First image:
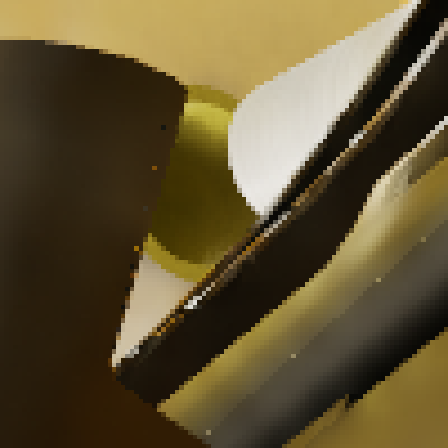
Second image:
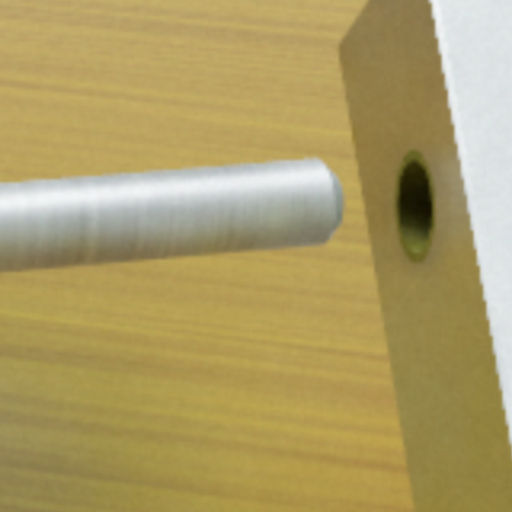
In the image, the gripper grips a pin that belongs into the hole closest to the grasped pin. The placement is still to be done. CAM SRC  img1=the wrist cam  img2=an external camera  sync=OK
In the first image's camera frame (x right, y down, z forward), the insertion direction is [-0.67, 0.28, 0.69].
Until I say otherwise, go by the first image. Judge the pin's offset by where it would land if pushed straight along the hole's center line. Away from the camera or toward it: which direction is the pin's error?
Toward the camera.

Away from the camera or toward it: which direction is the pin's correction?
Away from the camera.

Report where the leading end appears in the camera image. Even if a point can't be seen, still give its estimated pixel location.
(282, 164)

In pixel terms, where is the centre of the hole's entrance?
(202, 183)

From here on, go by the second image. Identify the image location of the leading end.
(333, 200)

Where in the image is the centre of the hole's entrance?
(414, 206)

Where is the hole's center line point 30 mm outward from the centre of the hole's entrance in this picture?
(100, 219)

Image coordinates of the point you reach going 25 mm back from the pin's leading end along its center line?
(73, 222)

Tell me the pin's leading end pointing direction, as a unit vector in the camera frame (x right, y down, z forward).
[0.97, -0.09, 0.22]

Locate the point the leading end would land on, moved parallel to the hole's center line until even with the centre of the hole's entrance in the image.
(414, 197)

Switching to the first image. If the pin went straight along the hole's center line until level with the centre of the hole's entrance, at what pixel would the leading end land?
(197, 197)
